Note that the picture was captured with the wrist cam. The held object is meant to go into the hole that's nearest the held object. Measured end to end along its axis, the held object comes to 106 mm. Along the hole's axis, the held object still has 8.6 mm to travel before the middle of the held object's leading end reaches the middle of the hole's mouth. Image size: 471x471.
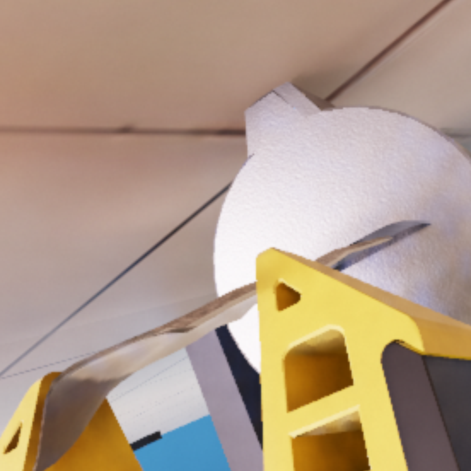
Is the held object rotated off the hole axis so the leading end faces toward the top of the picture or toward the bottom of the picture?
up
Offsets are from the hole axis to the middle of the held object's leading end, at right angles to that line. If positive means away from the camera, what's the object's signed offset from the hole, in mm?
+8 mm
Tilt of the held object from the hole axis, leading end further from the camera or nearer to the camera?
further
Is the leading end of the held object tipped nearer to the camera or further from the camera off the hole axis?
further
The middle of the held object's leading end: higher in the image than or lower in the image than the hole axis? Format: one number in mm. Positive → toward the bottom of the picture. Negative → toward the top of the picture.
+4
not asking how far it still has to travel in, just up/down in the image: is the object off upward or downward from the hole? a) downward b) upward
a
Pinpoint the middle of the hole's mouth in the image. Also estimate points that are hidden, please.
(344, 258)
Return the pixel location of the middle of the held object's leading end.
(310, 273)
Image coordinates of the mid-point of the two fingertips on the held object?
(168, 319)
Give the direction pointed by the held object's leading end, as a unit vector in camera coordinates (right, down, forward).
[0.43, -0.02, 0.90]
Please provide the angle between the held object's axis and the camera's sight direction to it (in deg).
23 degrees
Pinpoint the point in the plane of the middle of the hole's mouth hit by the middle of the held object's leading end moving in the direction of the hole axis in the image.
(321, 272)
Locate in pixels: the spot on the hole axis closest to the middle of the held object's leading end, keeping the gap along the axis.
(333, 258)
